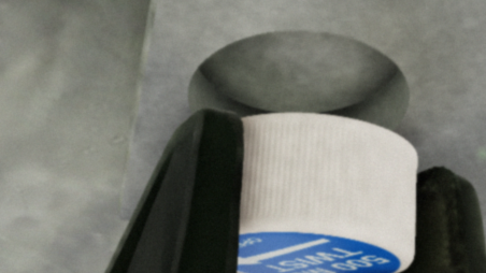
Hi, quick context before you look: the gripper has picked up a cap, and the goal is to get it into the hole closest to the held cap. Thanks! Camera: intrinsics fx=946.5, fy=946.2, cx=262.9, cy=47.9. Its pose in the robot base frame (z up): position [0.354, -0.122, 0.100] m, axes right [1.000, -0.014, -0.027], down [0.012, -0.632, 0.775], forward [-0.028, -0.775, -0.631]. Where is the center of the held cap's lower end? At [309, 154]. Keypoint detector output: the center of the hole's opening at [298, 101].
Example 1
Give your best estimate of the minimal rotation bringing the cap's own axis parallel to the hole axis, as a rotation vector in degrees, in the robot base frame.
[-12, 3, 0]

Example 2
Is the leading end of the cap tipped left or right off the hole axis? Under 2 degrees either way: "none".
Right

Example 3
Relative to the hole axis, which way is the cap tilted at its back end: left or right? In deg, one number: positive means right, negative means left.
-3

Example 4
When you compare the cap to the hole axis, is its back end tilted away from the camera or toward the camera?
Away

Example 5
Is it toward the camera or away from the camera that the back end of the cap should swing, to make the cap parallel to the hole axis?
Toward

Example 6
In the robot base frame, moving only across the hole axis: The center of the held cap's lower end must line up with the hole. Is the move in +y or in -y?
+y

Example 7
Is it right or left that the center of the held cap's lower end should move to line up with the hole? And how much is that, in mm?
1.5 mm left

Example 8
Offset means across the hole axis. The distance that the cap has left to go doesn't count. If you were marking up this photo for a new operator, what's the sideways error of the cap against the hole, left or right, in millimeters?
Right, 1.5 mm

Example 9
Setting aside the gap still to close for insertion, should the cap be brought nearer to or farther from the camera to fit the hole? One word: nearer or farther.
nearer

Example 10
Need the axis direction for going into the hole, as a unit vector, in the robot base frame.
[0.00, 0.00, -1.00]
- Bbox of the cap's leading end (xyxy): [202, 111, 417, 188]
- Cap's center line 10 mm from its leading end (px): [305, 224]
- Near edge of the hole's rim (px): [297, 30]
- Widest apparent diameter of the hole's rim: 221 px
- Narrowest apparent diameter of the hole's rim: 130 px
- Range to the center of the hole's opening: 13.4 cm
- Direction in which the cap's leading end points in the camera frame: [0.08, -0.89, 0.45]
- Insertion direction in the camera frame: [0.03, -0.78, 0.63]
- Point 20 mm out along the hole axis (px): [297, 227]
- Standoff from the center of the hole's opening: 7.0 mm
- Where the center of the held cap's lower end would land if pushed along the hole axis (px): [309, 112]
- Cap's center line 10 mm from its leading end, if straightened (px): [309, 217]
